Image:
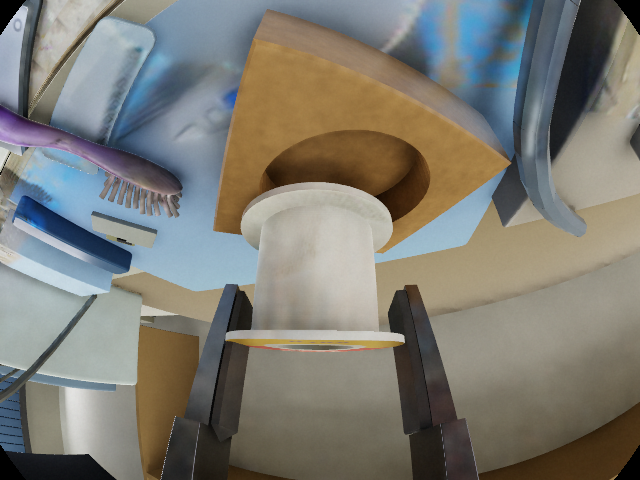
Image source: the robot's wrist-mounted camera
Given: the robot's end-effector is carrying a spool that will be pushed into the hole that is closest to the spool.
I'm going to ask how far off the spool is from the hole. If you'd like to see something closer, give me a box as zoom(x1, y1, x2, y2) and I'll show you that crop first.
zoom(180, 80, 520, 420)
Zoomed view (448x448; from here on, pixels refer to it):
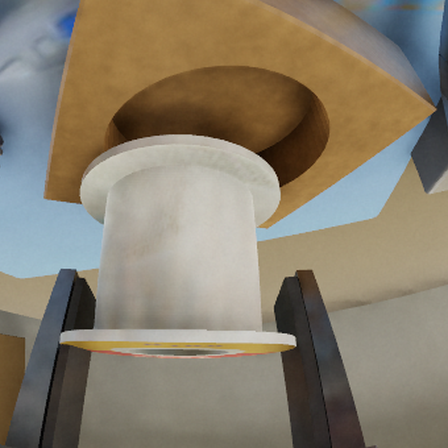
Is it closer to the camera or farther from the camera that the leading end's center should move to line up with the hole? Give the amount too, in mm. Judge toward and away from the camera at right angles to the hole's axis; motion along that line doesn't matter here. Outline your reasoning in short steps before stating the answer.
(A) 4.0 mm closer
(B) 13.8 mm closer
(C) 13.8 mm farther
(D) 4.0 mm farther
Leading end at [180, 198], hole at [218, 152]
Gap along the axis ≈ 3.3 mm
Pushed straight in, it lands at [179, 186]
Its miss has a component of 30.5 px farther from the camera
Scale that way ≈ 2.21 px/mm
Offset = 30.5 / 2.21 = 13.8 mm
Final answer: B
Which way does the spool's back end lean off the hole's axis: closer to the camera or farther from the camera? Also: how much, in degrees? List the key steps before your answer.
Leading end at [180, 198]
30 mm back along its center line: [178, 317]
If it were straight, that would be at [186, 317]
The difference has a component of 0.7 px closer to the camera
At about 0.7 px/mm, that's 0.7 / 0.7 = 1.0 mm
Its back end leans asin(1.0 / 30) = 2° that way, so its leading end points farther from the camera
Final answer: Closer, 2 degrees
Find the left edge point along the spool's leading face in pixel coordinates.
[86, 201]
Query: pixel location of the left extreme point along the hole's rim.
[107, 163]
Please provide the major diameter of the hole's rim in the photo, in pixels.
227 px
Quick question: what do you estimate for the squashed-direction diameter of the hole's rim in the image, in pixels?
136 px
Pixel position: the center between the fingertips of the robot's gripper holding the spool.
[186, 293]
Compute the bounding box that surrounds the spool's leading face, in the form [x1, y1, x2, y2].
[81, 134, 279, 236]
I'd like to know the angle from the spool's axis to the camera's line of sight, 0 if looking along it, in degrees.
61 degrees
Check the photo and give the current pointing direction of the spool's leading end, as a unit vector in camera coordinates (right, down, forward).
[0.01, -0.89, 0.46]
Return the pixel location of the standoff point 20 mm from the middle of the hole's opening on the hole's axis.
[229, 236]
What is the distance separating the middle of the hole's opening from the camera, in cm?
7.7 cm
